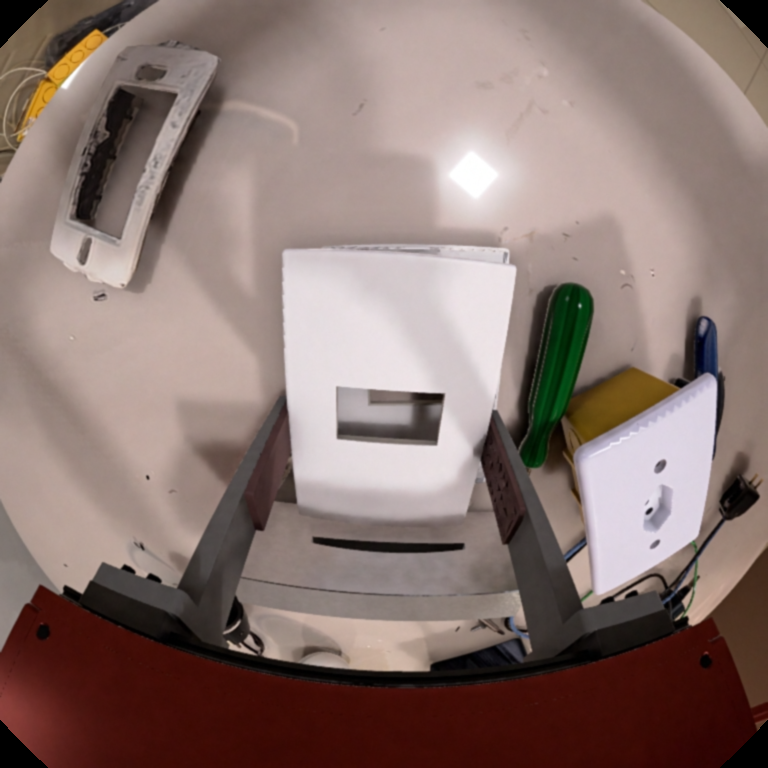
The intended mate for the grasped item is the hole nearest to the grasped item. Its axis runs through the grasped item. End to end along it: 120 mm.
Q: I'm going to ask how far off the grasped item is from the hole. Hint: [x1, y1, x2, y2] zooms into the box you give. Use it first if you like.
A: [150, 190, 560, 600]
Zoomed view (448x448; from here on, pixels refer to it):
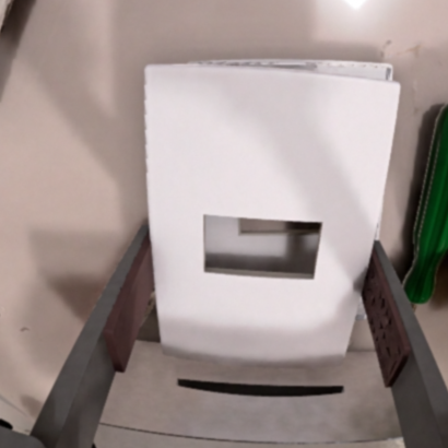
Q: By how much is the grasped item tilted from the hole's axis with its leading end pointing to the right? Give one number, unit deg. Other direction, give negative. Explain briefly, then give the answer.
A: Leading end at (252, 363)
50 mm back along its center line: (259, 268)
If it were straight, that would be at (256, 265)
The difference has a component of 2.9 px to the right
At about 2.73 px/mm, that's 2.9 / 2.73 = 1.1 mm
Its back end leans asin(1.1 / 50) = 1° that way, so its leading end points to the left
Final answer: -1
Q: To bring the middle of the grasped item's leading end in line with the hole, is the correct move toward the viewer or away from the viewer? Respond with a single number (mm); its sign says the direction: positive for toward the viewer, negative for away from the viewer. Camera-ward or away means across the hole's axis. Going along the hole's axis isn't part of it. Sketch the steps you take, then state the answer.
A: Leading end at (252, 363), hole at (260, 390)
Gap along the axis ≈ 20.5 mm
Pushed straight in, it lands at (250, 393)
Its miss has a component of 3.2 px toward the viewer
Scale that way ≈ 1.53 px/mm
Offset = 3.2 / 1.53 = 2.1 mm
Final answer: -2.1
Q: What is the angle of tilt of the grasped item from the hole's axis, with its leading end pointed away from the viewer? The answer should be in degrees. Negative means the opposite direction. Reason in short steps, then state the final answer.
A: If it were straight, the grasped item would be seen about 46° from end-on
It's seen about 43° from end-on
Its back end leans 46 - 43 = 3° toward the viewer, so its leading end points away from the viewer
Final answer: +3
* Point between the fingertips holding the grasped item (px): (259, 256)
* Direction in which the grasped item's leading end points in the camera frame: [-0.06, 0.91, 0.41]
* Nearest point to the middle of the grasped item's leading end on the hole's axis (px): (262, 360)
